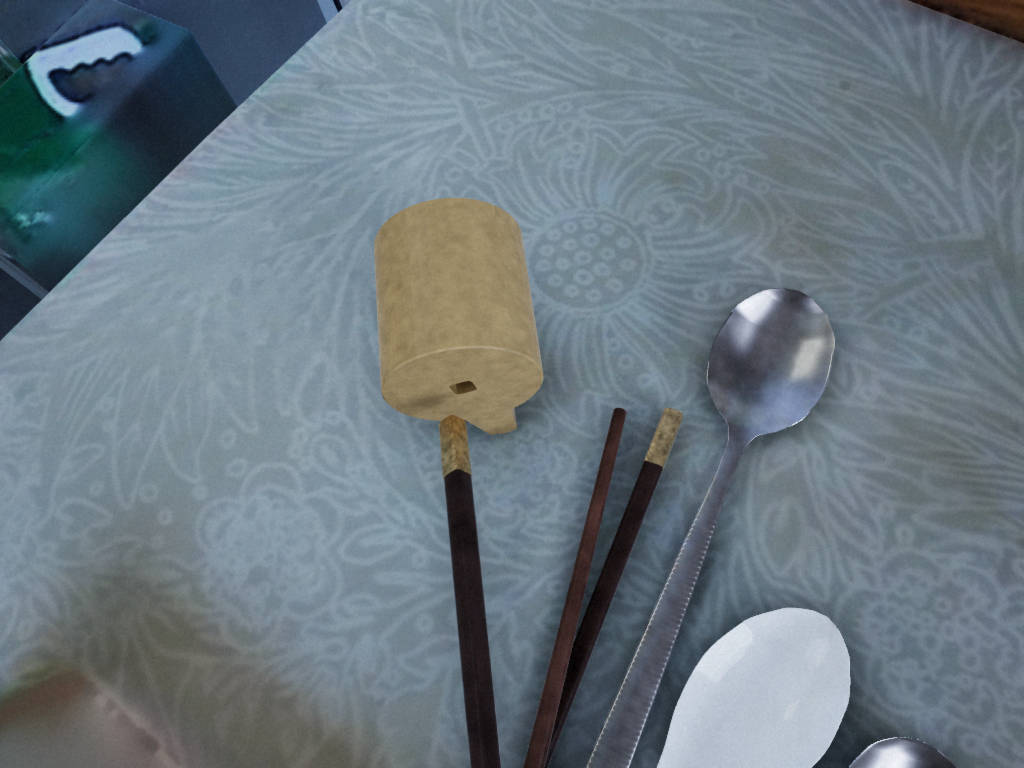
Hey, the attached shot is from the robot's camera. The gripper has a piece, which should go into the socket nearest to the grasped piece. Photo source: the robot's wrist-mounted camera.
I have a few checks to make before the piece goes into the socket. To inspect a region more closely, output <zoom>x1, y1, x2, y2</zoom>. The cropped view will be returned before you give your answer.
<zoom>360, 360, 510, 510</zoom>
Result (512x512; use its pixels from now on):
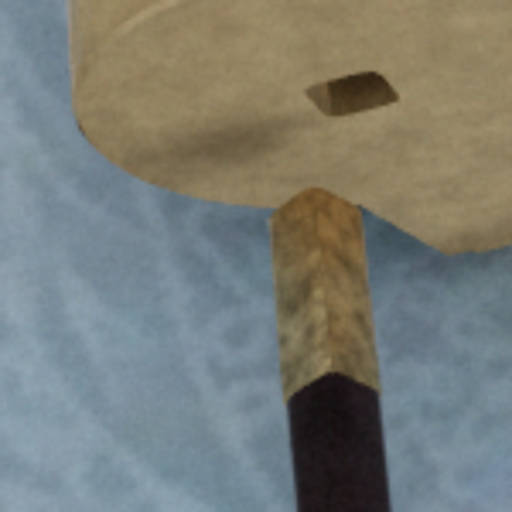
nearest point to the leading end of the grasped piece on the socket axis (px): (361, 189)
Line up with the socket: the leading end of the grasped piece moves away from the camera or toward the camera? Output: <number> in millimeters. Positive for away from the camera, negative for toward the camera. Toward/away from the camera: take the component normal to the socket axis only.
-3.1
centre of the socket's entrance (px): (352, 94)
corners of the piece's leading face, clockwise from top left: (261, 212), (312, 174), (366, 203), (315, 240)
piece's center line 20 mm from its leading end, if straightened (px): (332, 408)
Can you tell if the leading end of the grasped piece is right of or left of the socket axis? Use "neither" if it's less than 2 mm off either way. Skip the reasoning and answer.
left
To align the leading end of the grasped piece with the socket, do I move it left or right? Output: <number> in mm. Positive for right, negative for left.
4.6
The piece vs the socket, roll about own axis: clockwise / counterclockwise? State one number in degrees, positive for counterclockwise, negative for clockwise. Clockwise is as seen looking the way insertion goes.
24
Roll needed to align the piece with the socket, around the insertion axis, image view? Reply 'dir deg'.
cw 24
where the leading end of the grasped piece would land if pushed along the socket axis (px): (305, 113)
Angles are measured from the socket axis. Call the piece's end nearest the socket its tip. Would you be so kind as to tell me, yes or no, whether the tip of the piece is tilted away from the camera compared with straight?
Yes
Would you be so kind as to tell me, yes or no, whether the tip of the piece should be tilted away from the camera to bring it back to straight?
No
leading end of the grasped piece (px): (313, 207)
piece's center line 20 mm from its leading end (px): (331, 381)
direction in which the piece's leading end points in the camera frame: [-0.13, -0.75, 0.65]
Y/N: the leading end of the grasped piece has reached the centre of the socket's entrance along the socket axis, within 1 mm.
no
